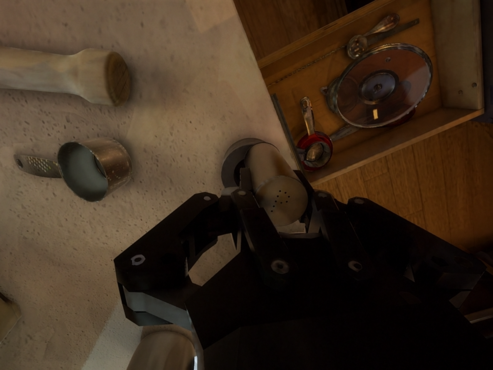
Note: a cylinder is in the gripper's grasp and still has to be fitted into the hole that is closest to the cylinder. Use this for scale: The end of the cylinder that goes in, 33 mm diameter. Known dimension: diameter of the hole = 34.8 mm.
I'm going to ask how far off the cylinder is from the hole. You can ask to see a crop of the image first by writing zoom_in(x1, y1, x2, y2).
zoom_in(200, 100, 350, 250)
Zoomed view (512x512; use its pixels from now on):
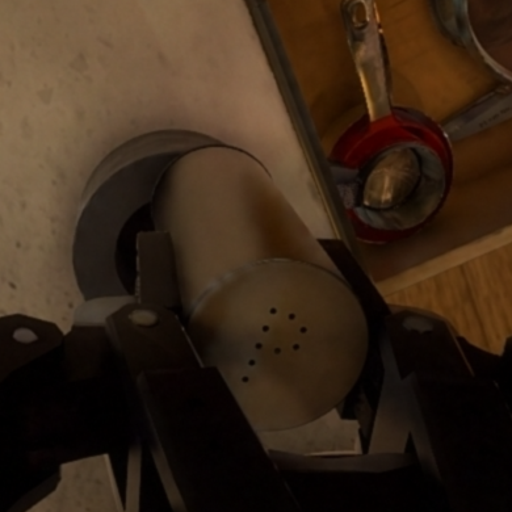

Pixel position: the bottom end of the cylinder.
(214, 207)

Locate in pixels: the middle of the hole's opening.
(179, 257)

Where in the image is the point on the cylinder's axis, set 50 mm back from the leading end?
(244, 279)

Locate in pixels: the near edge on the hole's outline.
(161, 196)

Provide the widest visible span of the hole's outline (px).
129 px

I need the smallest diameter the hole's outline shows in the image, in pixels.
120 px

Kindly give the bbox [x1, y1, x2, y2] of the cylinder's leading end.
[150, 143, 277, 266]

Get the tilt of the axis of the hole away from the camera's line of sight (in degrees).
21°

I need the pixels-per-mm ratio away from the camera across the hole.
3.5

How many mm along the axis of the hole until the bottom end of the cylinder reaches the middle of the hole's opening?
2.4 mm

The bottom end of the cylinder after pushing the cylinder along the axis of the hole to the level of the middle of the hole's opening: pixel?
(213, 204)

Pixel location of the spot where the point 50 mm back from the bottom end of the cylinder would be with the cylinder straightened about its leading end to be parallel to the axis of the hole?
(241, 280)

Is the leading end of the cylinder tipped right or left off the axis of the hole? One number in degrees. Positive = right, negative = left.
-1

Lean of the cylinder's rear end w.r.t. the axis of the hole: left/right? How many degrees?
right, 1°

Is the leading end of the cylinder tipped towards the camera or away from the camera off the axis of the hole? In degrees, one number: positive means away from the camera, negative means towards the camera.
0

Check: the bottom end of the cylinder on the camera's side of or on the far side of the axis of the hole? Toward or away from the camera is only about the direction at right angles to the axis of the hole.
camera's side

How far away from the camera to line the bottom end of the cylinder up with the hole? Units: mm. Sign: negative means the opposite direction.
11.6

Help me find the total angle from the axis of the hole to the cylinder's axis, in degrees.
1°
